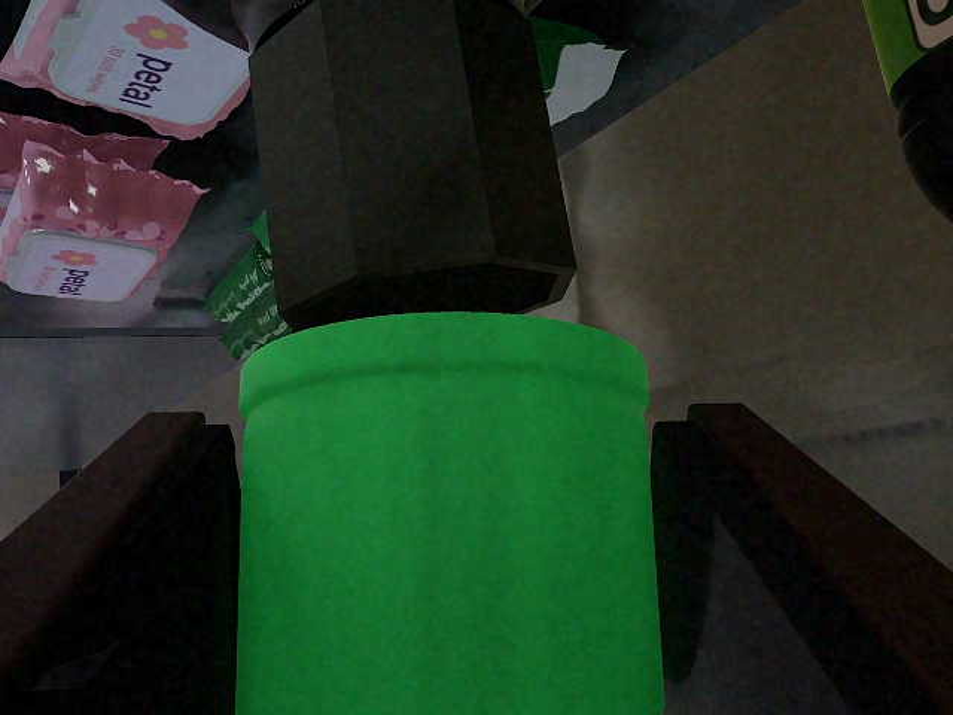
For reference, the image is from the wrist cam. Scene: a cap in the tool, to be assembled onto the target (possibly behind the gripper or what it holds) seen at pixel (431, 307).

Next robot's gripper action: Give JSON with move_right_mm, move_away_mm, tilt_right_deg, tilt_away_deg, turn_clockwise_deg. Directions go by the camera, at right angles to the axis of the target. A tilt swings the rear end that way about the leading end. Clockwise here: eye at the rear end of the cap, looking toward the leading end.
{"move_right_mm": -0.2, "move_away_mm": 3.5, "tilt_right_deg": 7, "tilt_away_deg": 7, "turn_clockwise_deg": 0}
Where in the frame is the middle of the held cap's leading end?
[445, 378]
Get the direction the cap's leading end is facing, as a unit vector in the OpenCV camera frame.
[-0.03, -0.96, 0.29]
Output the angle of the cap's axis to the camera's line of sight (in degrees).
74°
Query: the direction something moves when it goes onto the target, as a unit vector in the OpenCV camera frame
[-0.16, -0.97, 0.17]
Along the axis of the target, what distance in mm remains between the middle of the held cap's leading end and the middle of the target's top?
7 mm
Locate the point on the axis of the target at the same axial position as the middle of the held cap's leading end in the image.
[443, 385]
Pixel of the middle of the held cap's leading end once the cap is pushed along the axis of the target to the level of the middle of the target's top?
[432, 296]
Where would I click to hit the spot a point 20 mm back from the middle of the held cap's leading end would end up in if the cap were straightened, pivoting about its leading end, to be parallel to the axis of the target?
[487, 647]
